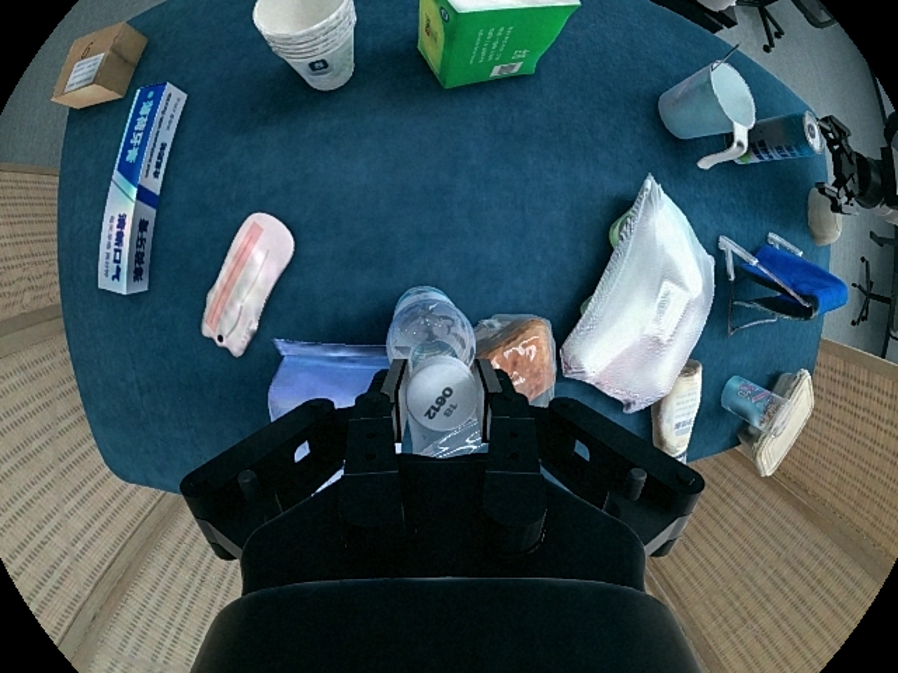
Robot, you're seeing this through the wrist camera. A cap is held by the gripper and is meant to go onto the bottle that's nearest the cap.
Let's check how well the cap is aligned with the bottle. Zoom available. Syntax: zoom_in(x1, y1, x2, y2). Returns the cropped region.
zoom_in(380, 320, 530, 470)
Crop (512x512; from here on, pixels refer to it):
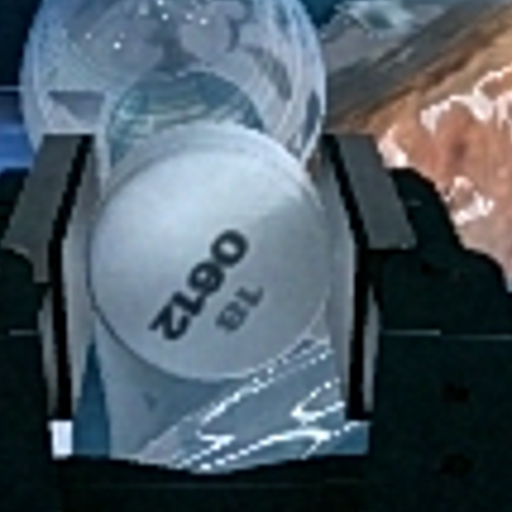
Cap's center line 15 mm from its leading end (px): [209, 267]
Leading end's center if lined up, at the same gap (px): [207, 232]
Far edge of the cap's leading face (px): [232, 332]
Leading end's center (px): [208, 230]
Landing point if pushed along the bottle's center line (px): [193, 171]
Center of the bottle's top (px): [193, 173]
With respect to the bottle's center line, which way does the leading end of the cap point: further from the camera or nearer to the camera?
Further
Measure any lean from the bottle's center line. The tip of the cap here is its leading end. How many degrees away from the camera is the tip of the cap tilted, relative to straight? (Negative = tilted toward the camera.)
6°
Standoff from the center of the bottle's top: 23.1 mm
